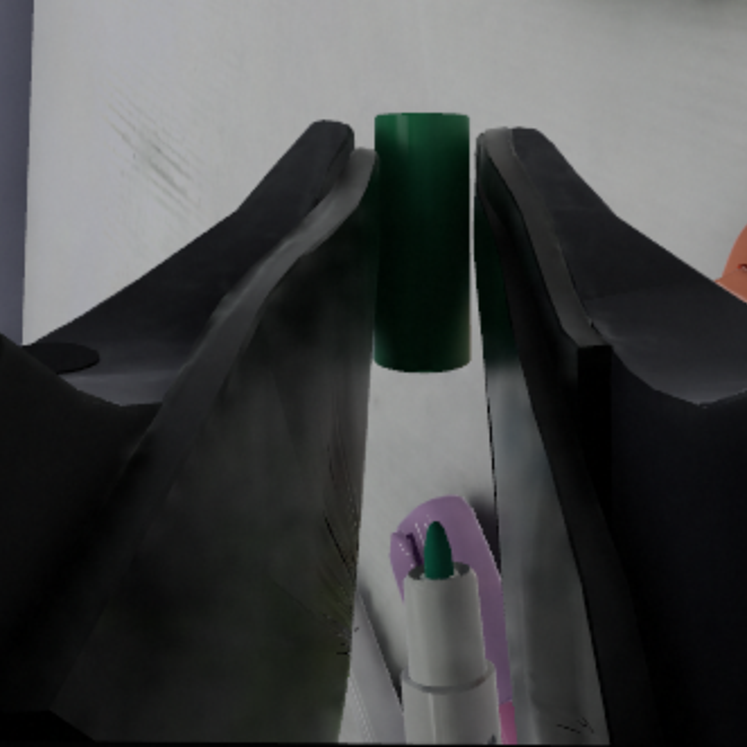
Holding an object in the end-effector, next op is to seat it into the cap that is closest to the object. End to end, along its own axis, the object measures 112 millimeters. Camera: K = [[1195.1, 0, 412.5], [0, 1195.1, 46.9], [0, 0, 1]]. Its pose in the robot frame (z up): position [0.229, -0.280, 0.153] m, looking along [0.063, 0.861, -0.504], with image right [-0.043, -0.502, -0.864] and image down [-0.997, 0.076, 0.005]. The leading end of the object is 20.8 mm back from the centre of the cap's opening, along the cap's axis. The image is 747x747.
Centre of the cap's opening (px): (422, 364)
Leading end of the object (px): (434, 521)
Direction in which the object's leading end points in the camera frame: [-0.09, -0.99, 0.13]
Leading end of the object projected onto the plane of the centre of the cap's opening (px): (435, 354)
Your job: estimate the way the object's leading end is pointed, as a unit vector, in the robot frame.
[1.00, 0.08, 0.00]
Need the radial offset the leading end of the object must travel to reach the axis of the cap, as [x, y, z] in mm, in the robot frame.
[0.3, -5.2, 5.0]
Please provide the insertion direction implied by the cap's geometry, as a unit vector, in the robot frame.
[1.00, 0.00, -0.05]
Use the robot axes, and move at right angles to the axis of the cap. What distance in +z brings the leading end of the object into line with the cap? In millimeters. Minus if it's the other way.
5.0
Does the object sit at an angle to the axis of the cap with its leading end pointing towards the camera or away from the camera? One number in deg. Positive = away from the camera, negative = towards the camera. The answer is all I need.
3
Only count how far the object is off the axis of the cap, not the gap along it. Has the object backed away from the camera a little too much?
Yes
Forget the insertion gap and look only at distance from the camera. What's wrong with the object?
Too far from the camera.
